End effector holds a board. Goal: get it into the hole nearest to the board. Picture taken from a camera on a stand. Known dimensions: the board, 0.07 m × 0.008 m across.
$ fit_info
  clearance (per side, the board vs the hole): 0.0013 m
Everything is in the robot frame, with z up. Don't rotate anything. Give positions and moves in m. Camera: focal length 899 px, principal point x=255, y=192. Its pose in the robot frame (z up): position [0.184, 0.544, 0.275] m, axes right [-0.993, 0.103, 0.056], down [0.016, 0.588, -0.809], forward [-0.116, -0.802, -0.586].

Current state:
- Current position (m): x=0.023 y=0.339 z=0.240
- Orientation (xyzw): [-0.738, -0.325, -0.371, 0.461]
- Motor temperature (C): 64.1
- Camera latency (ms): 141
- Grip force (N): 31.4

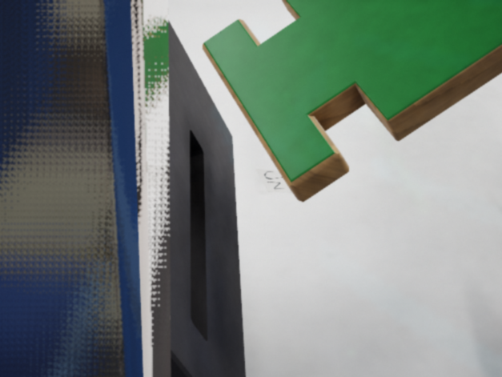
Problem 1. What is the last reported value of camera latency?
141 ms

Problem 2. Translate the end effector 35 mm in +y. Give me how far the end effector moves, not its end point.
x=0.000 y=0.035 z=0.000
